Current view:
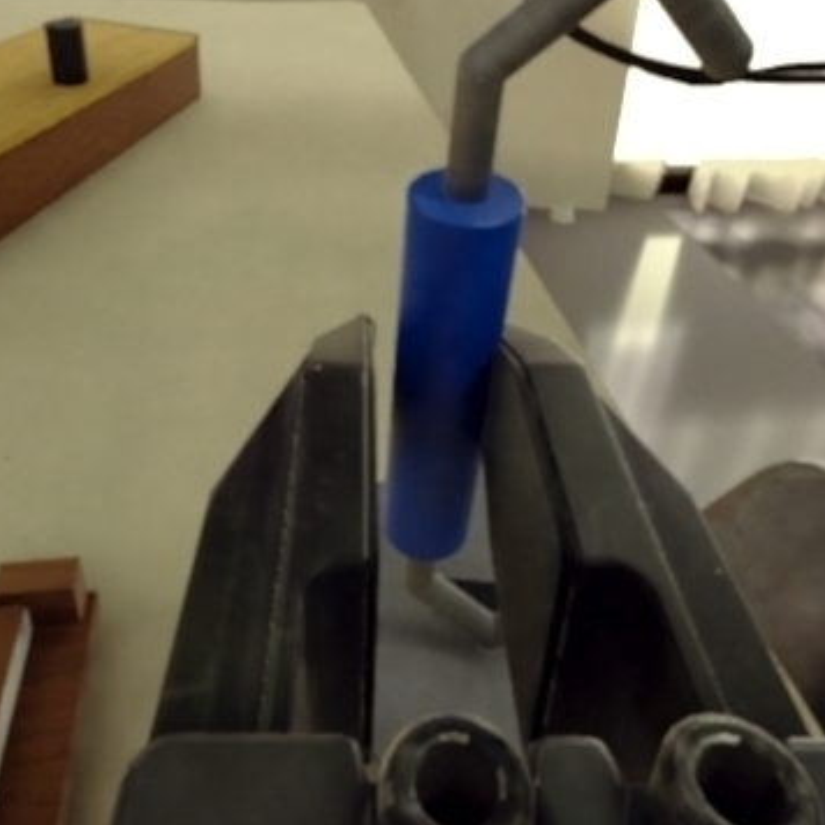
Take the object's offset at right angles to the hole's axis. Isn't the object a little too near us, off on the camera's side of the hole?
Yes
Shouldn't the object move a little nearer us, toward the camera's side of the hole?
No
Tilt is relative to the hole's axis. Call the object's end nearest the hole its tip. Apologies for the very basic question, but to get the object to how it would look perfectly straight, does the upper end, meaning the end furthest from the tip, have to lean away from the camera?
Yes
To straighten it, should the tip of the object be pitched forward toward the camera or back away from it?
The tip should be pitched forward toward the camera.
